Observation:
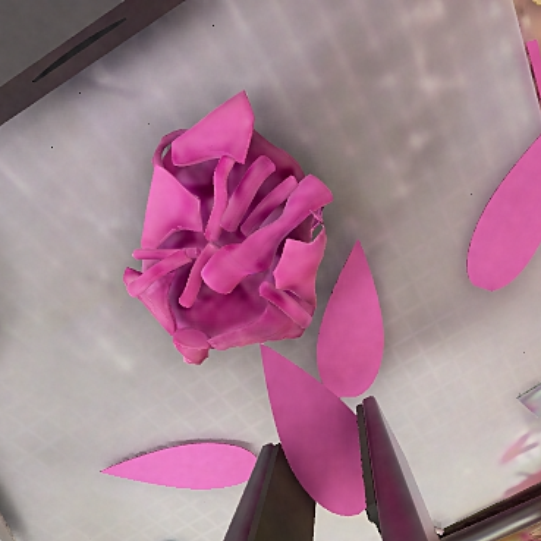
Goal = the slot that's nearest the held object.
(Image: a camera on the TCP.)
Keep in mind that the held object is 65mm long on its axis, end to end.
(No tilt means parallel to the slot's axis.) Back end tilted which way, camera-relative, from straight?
Away from the camera.

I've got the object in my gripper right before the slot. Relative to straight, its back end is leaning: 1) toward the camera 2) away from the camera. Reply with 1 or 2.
2

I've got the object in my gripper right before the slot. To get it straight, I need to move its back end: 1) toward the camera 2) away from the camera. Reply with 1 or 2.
1
